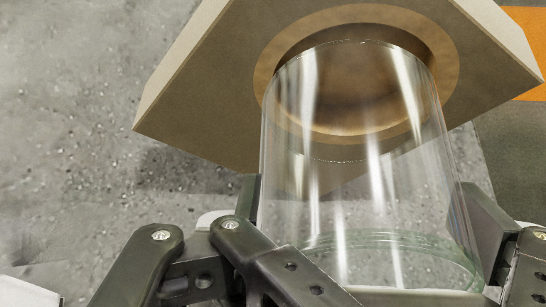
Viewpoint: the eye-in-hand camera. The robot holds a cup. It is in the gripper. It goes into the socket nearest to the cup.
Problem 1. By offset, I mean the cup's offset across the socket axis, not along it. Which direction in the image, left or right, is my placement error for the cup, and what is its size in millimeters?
Left, 3.4 mm
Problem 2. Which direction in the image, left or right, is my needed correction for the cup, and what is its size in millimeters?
Right, 3.4 mm
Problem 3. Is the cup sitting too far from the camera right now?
No
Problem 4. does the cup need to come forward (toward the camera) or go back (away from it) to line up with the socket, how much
back, 5.5 mm
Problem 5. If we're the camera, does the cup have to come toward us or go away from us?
away from us
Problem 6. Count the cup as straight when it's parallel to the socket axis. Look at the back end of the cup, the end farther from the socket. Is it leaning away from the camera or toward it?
Toward it
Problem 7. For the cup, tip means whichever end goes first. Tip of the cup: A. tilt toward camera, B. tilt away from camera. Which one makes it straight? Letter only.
A
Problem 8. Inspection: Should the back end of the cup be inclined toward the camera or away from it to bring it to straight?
The back end should be inclined 6.1° away from the camera.
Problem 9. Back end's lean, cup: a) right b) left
a
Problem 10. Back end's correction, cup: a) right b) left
b
